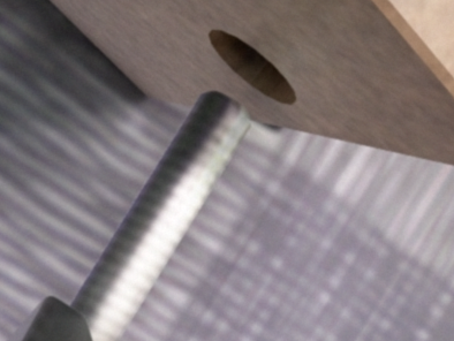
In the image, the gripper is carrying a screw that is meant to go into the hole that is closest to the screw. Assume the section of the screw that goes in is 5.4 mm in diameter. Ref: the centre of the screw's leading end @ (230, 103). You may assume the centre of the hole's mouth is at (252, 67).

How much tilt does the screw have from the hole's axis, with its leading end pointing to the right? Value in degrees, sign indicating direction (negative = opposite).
-7.5
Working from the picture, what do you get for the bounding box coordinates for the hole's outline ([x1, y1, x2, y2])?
[209, 29, 296, 104]
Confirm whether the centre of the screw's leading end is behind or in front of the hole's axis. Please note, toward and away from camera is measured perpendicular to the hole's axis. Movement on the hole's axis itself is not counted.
Behind
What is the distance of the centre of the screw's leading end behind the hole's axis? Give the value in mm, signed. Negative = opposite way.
5
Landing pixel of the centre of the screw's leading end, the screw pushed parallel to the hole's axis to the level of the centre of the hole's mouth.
(246, 83)
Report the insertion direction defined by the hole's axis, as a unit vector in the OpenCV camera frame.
[0.63, -0.77, 0.05]
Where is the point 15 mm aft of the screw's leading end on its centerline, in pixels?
(143, 242)
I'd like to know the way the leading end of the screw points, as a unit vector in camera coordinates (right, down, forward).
[0.53, -0.85, 0.03]
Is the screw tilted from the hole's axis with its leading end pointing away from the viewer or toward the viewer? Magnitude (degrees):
0.7 degrees toward
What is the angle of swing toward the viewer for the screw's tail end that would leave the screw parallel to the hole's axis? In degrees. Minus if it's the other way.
0.7
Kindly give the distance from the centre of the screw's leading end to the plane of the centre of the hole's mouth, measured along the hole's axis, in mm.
2
